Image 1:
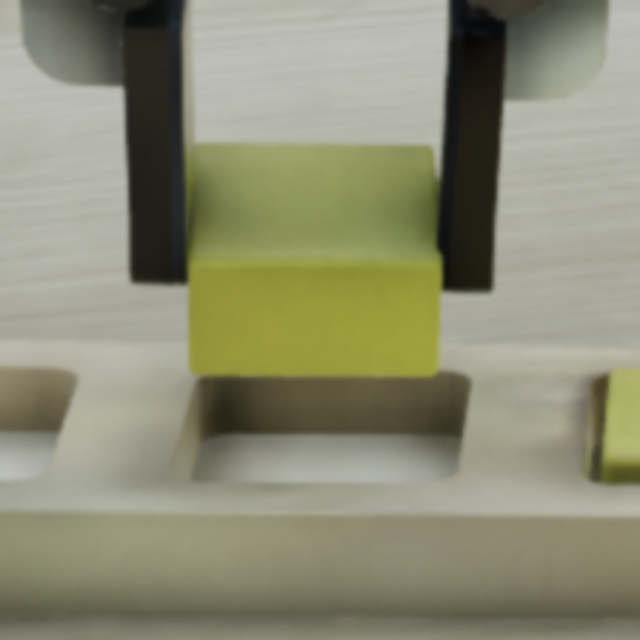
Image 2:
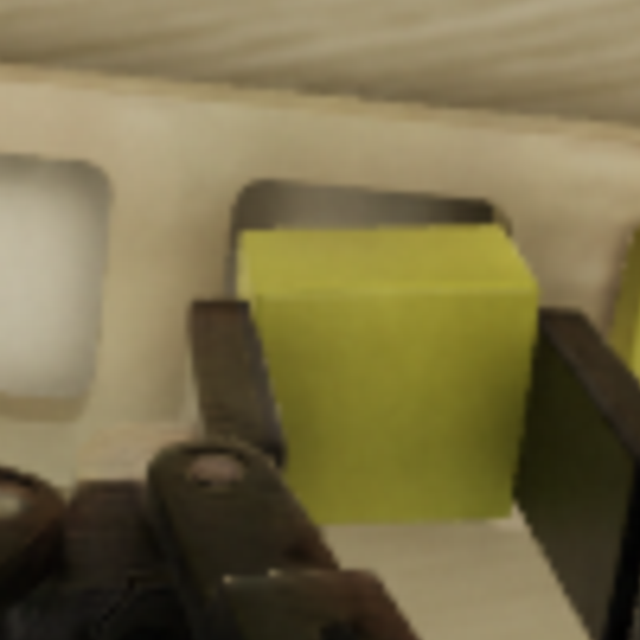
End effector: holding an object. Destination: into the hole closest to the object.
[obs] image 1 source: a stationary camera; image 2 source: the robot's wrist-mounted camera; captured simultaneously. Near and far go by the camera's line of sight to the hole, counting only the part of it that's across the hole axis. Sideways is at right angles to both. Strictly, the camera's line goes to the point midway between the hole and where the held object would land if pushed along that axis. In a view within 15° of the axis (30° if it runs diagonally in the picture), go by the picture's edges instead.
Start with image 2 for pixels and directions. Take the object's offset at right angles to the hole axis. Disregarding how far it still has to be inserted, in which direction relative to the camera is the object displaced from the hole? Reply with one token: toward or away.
toward
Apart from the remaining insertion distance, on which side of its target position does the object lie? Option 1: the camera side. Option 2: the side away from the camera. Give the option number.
1
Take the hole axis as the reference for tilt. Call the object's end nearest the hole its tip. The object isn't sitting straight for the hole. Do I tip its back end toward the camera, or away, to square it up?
Toward
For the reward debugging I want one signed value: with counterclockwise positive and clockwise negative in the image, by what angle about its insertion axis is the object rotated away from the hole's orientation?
5.9°
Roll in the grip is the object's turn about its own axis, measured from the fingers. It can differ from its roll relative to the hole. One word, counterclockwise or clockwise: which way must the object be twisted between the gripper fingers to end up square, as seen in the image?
clockwise
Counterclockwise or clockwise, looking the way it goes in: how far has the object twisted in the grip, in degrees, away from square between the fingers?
counterclockwise, 2.3 degrees
